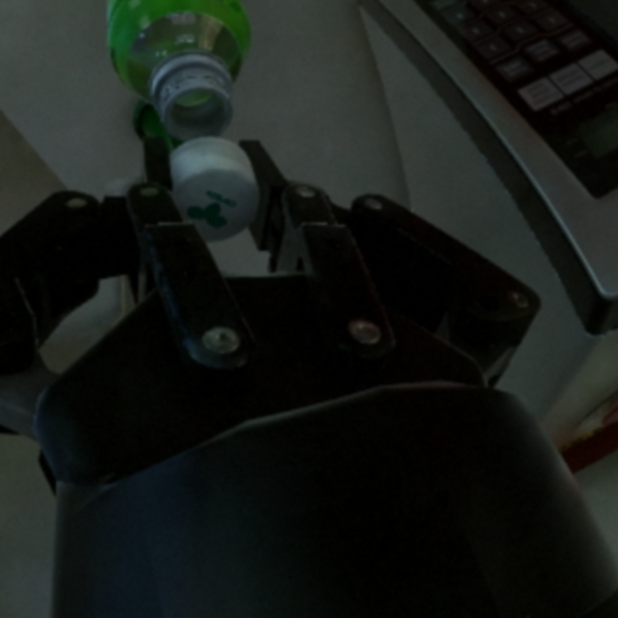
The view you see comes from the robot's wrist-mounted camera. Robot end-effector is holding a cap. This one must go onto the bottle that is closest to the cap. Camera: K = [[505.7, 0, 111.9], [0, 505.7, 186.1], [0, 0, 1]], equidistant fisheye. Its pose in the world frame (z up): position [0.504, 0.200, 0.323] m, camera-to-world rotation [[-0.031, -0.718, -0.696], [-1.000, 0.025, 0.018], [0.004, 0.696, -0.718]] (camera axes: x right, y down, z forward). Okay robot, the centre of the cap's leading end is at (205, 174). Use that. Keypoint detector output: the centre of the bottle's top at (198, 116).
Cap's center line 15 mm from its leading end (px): (212, 204)
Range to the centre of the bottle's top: 18.2 cm
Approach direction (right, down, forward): [0.00, -0.70, 0.72]
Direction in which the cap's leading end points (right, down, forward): [0.01, -0.61, 0.79]
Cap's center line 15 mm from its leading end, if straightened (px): (212, 208)
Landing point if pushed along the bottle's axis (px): (195, 125)

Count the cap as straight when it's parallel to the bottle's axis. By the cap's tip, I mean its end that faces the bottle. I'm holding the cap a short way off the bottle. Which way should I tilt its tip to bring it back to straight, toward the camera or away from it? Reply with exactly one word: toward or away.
toward

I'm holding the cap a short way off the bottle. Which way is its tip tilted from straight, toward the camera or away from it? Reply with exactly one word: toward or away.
away

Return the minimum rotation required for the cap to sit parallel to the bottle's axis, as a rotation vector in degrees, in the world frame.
[1, -6, 0]

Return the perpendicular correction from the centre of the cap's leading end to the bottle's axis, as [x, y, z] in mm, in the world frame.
[4.0, -0.7, 0.0]

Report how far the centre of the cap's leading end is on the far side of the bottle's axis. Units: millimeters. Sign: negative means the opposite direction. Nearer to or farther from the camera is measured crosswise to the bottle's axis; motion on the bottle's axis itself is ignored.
3.7

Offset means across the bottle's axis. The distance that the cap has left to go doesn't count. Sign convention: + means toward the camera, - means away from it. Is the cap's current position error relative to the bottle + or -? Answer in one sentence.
The error is -.

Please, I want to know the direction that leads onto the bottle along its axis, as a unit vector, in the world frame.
[0.00, 0.00, -1.00]
